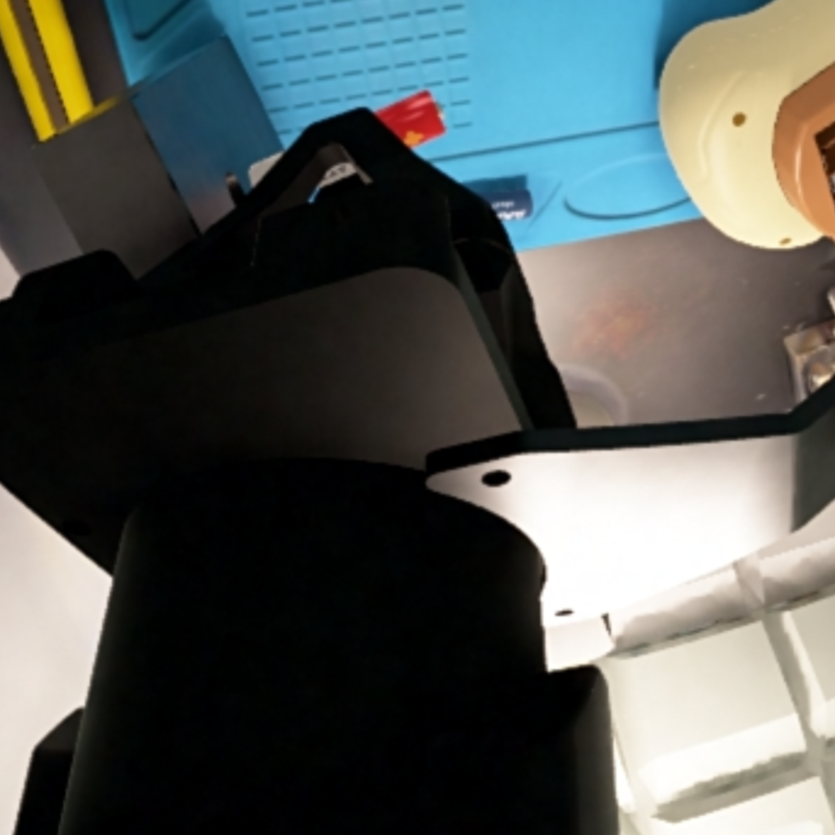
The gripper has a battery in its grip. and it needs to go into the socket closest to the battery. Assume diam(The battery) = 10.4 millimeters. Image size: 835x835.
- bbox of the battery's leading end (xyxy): [247, 166, 268, 209]
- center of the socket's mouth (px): x=238, y=196
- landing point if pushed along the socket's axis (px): x=246, y=193
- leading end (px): x=258, y=188
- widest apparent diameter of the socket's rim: 54 px
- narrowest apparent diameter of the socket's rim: 14 px
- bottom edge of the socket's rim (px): x=250, y=221
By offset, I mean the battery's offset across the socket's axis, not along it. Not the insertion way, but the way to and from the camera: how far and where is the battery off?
6.9 mm too far from the camera
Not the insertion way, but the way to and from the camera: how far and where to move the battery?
6.9 mm closer to the camera
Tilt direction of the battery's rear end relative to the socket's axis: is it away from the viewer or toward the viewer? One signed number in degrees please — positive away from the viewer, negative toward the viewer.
0.5
